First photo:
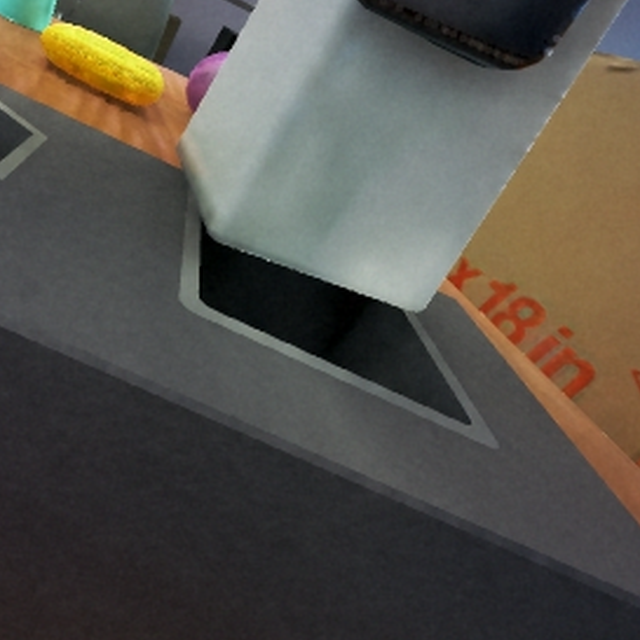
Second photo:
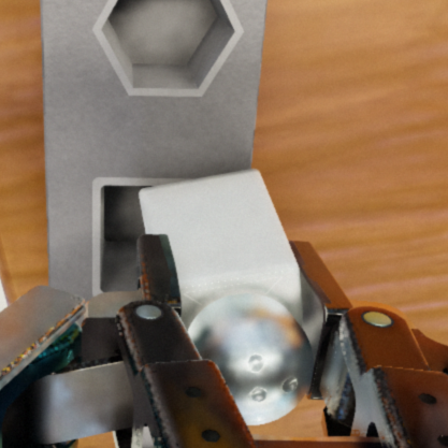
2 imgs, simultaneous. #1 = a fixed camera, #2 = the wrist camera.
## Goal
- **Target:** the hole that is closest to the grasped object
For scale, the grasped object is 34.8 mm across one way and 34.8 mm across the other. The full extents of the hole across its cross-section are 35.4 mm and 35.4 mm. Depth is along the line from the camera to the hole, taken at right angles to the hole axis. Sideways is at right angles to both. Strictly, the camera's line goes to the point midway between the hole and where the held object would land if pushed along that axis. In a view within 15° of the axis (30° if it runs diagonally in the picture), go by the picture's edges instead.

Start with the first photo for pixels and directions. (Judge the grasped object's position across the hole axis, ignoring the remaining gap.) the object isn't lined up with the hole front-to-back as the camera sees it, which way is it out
back, away from the camera
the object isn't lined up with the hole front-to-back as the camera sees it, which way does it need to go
forward, toward the camera
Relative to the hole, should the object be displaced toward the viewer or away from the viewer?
Toward the viewer
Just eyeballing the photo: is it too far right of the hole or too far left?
It's too far left.
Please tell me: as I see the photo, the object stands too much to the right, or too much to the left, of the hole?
Too much to the left
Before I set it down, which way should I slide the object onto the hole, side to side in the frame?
Right
